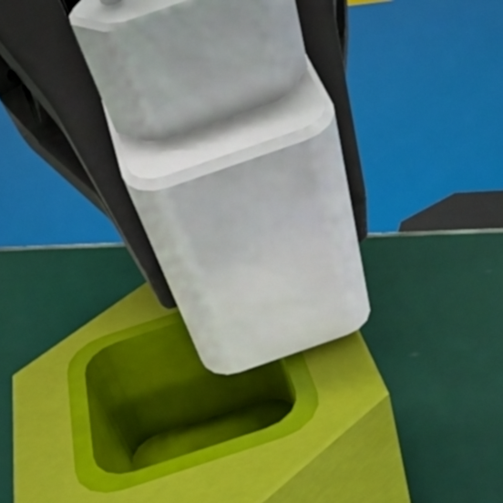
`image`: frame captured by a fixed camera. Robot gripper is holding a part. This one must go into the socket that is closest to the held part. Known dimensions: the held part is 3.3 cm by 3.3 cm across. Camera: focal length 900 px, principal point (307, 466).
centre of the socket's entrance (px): (185, 382)
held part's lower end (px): (271, 296)
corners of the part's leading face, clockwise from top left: (175, 269), (327, 216), (379, 326), (209, 385)
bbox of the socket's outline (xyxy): [82, 295, 304, 483]
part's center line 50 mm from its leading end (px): (199, 60)
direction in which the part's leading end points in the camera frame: [0.18, 0.55, 0.82]
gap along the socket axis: 4 mm
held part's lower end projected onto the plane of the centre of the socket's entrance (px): (276, 313)
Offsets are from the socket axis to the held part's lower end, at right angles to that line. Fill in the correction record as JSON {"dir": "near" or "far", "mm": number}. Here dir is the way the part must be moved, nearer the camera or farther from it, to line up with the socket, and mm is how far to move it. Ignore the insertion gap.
{"dir": "near", "mm": 11}
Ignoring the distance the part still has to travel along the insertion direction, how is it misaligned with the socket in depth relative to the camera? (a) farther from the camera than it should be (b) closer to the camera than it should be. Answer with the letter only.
a
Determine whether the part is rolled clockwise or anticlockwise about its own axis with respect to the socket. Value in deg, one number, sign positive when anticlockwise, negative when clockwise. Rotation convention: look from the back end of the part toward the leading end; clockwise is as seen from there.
1
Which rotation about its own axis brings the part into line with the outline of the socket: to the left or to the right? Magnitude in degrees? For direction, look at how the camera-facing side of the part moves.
left, 1°
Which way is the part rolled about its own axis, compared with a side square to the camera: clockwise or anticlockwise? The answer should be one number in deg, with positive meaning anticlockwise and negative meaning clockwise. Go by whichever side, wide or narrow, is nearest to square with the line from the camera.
3
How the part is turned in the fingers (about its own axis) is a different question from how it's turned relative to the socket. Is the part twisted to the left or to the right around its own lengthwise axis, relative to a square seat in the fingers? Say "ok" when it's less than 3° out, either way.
ok
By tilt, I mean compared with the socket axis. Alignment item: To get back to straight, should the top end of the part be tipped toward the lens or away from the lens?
The top end should be tipped 9° away from the lens.
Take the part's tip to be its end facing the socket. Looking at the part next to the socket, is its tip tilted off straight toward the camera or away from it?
Its tip is tilted off away from the camera.
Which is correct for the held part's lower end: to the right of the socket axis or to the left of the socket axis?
right
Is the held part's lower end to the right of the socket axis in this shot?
yes
